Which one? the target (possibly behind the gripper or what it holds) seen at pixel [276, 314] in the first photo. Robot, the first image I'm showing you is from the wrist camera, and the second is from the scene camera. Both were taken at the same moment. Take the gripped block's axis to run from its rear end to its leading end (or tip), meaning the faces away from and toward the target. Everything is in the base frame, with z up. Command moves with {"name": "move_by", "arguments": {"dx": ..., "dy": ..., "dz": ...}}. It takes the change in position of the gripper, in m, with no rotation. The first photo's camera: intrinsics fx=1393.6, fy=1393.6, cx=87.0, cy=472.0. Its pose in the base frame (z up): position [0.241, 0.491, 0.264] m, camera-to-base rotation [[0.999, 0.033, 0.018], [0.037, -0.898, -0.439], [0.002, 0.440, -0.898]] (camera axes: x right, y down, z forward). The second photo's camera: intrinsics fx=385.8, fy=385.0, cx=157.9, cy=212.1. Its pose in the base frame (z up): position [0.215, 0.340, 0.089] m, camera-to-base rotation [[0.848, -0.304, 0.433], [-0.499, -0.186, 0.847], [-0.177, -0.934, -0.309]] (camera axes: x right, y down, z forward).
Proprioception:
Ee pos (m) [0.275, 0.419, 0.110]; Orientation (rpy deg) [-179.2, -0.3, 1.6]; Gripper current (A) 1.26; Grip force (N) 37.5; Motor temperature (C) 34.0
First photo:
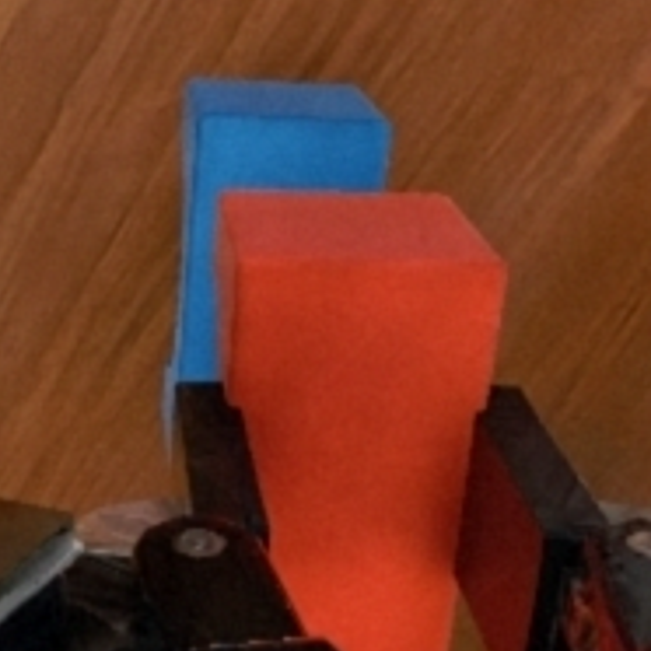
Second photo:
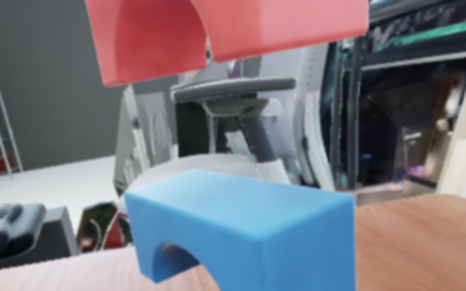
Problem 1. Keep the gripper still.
{"name": "move_by", "arguments": {"dx": 0.000, "dy": 0.000, "dz": 0.000}}
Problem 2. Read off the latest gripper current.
1.26 A
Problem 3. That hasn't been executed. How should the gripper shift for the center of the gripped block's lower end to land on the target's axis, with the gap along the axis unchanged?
{"name": "move_by", "arguments": {"dx": -0.001, "dy": 0.002, "dz": 0.000}}
